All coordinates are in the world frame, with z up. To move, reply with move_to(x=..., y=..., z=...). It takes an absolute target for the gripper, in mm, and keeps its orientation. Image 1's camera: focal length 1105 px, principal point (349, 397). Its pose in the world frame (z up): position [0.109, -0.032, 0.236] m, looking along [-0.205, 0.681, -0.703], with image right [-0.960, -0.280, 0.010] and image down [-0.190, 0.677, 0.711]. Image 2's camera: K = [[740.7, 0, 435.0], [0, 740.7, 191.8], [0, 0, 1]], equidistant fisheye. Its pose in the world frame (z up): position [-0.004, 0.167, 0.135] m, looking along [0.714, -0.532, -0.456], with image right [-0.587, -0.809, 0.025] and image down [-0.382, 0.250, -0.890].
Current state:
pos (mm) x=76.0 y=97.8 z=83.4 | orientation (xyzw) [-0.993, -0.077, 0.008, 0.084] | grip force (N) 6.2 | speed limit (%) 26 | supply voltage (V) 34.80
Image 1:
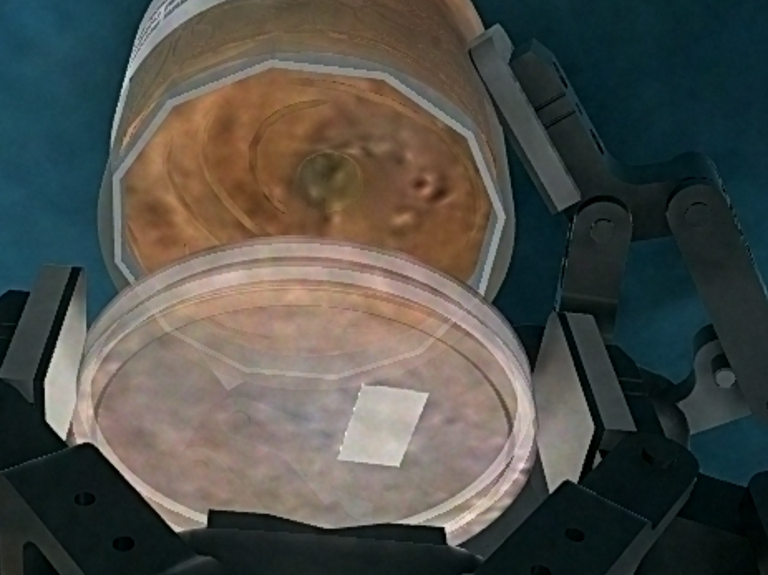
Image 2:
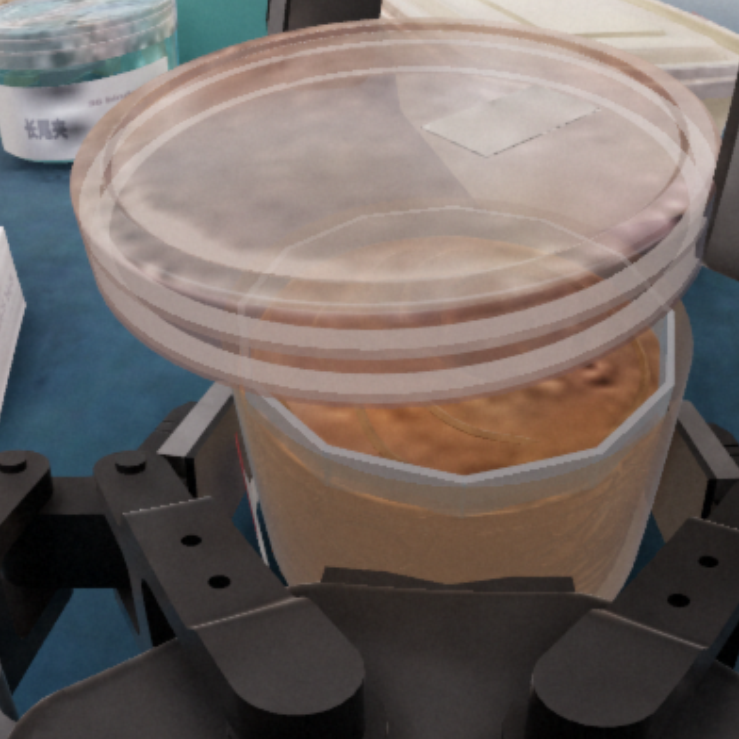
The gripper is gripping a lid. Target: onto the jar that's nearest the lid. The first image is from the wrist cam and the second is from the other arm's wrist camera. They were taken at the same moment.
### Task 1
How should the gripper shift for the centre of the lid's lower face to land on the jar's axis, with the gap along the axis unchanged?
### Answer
move_to(x=80.3, y=82.2, z=83.4)
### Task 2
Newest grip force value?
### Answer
6.2 N
